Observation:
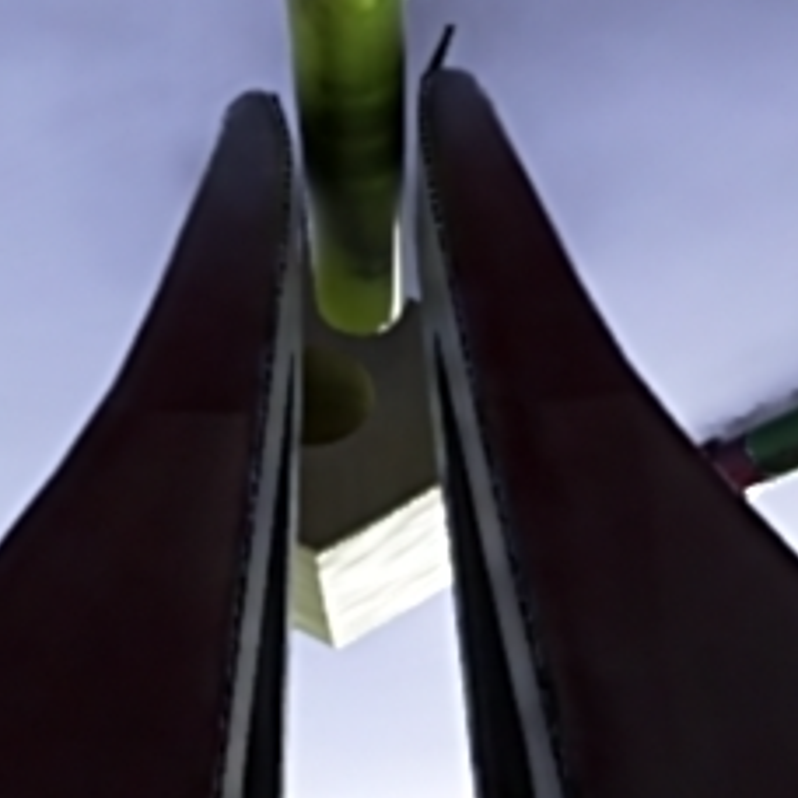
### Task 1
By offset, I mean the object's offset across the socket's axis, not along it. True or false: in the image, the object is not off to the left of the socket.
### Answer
True

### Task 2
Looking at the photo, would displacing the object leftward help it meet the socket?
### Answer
Yes

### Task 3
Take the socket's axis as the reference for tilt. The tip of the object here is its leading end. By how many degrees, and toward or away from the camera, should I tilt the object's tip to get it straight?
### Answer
3 degrees, away from the camera.

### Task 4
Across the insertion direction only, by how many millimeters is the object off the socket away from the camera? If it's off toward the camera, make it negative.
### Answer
+3.4 mm

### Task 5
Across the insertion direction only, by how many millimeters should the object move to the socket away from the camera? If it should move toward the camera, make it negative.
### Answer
-3.4 mm

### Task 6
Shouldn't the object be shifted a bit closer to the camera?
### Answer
Yes
